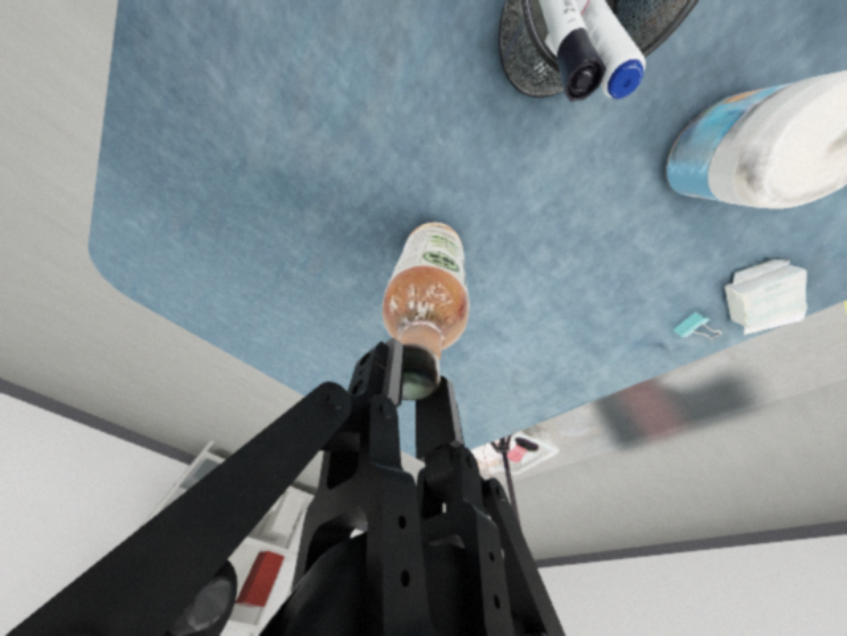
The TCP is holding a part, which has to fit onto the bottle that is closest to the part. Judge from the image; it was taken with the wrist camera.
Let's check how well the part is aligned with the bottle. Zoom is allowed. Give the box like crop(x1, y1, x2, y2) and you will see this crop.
crop(340, 290, 480, 430)
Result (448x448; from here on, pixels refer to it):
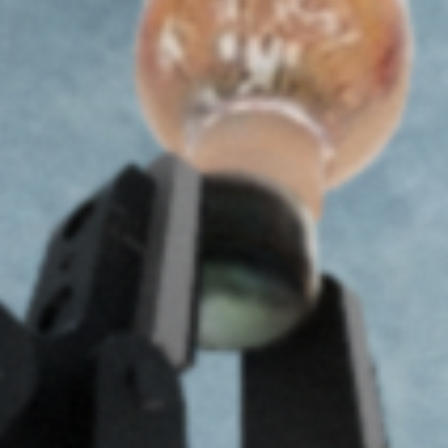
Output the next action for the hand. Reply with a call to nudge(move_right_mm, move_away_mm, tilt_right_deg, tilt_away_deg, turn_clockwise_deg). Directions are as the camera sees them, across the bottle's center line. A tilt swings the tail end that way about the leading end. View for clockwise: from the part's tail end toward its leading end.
nudge(3.4, 2.8, -4, -1, 0)
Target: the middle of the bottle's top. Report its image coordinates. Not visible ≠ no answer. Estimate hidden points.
(252, 201)
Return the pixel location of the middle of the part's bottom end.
(228, 232)
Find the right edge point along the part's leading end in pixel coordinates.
(314, 241)
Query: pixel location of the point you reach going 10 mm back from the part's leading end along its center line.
(224, 278)
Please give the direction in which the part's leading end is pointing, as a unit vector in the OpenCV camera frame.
[0.01, -0.59, 0.80]
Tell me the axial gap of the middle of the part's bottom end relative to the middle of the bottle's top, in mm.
12 mm
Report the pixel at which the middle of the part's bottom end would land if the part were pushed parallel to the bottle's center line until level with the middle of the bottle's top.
(235, 187)
